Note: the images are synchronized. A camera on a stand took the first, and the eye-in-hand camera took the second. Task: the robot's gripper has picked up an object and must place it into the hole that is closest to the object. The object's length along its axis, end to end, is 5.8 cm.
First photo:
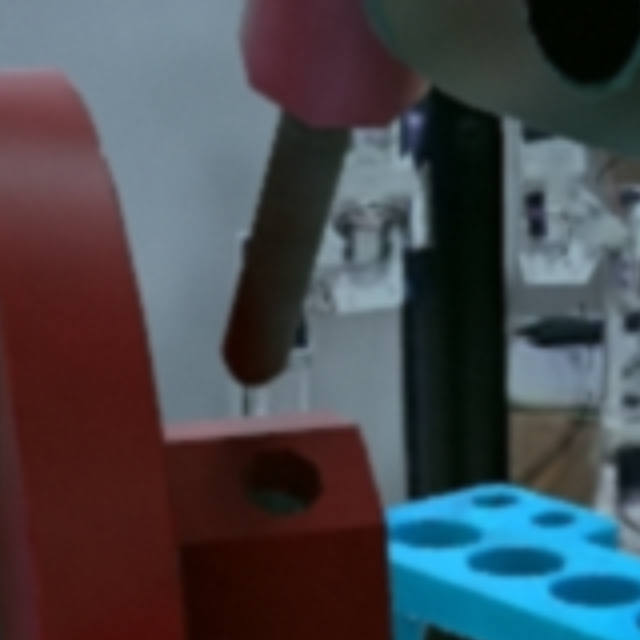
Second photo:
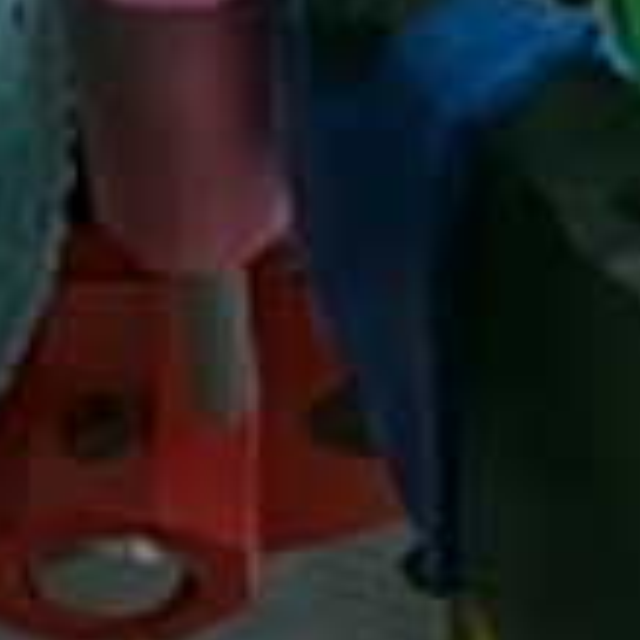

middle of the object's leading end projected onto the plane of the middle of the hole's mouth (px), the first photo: [248, 383]
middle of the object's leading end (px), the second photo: [218, 407]
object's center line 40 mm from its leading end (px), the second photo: [188, 105]
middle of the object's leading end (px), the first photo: [250, 373]
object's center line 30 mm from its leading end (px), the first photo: [330, 72]
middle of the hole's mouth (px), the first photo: [281, 482]
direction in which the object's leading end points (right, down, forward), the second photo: [-0.03, 0.64, 0.77]
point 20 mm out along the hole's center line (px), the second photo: [61, 276]

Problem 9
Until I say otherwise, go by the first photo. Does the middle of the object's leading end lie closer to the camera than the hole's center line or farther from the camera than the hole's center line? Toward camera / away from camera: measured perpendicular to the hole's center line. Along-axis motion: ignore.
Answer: farther

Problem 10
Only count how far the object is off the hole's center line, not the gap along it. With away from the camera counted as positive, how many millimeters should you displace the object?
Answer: -8.5 mm
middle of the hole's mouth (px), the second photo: [94, 428]
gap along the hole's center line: 1.3 mm
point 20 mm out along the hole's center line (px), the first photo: [315, 302]
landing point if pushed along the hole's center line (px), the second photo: [219, 416]

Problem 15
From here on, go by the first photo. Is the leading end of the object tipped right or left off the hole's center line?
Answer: left

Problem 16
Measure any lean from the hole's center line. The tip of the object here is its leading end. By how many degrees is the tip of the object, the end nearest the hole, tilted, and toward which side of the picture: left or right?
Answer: 4° to the left

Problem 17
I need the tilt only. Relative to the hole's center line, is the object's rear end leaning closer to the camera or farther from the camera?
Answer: farther
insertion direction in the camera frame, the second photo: [0.00, 0.70, 0.72]
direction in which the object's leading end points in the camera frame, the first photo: [-0.21, 0.60, 0.77]
